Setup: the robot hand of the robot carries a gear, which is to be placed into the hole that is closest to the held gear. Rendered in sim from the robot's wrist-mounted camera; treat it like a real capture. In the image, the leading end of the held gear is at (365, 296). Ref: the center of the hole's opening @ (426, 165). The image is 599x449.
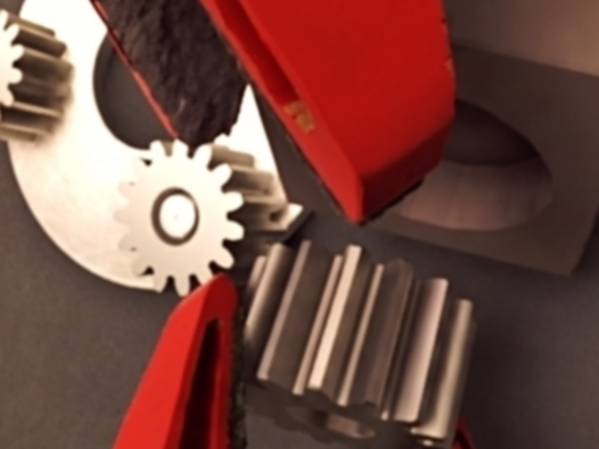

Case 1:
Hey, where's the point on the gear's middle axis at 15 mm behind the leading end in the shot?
(344, 370)

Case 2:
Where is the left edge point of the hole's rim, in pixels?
(305, 121)

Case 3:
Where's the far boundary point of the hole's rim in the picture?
(406, 217)

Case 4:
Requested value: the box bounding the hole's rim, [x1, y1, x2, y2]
[306, 82, 551, 230]

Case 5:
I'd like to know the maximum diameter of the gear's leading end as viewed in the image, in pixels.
226

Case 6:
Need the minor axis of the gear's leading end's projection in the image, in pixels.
85

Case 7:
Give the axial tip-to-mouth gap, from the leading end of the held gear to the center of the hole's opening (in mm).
19.6

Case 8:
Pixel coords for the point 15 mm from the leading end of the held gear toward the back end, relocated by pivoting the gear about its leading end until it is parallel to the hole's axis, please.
(339, 369)

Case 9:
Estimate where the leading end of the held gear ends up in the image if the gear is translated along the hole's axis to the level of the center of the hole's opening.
(396, 208)

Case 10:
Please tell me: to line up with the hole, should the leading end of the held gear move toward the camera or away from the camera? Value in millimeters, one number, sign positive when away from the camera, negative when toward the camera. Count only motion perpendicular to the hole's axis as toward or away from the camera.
-20.3

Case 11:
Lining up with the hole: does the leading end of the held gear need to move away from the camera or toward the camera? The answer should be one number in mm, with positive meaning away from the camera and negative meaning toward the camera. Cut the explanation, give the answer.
-20.3

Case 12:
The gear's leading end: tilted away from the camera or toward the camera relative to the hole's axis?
away

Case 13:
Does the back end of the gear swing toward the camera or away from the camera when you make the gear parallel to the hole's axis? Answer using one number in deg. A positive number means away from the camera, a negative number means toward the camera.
4

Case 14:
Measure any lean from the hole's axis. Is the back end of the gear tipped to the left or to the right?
right
